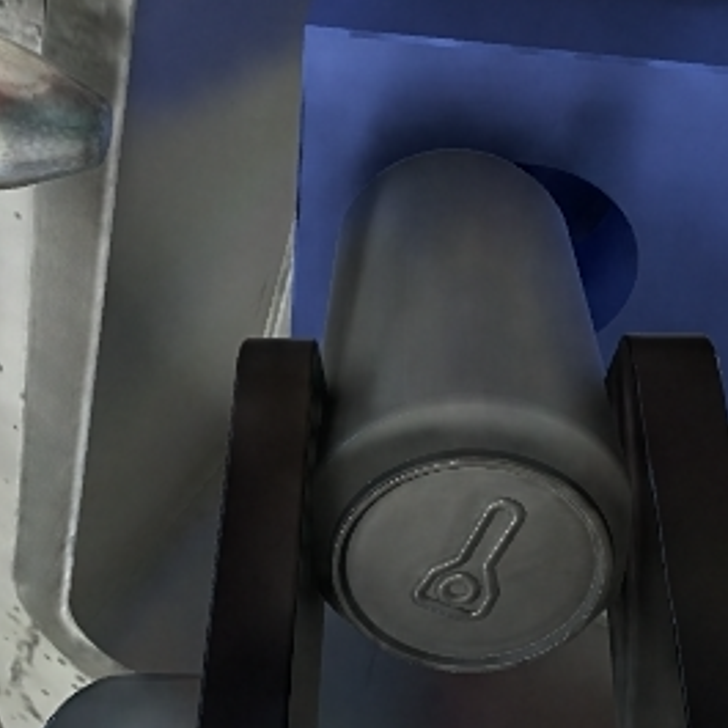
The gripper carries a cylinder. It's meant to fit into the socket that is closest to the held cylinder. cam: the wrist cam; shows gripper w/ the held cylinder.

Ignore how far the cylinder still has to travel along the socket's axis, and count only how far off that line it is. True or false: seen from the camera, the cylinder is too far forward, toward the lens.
True
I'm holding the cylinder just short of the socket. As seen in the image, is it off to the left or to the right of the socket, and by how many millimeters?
To the left, 7.4 mm
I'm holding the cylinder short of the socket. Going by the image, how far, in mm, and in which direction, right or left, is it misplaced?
7.4 mm, left
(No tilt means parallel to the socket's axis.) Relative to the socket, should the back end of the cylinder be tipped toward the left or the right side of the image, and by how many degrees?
Toward the left side, 2 degrees
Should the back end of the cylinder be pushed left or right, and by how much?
Left, 2°
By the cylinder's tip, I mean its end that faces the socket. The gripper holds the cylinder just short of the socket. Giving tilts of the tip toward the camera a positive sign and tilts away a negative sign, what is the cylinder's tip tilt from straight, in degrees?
-9°
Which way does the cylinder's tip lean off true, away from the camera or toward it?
Away
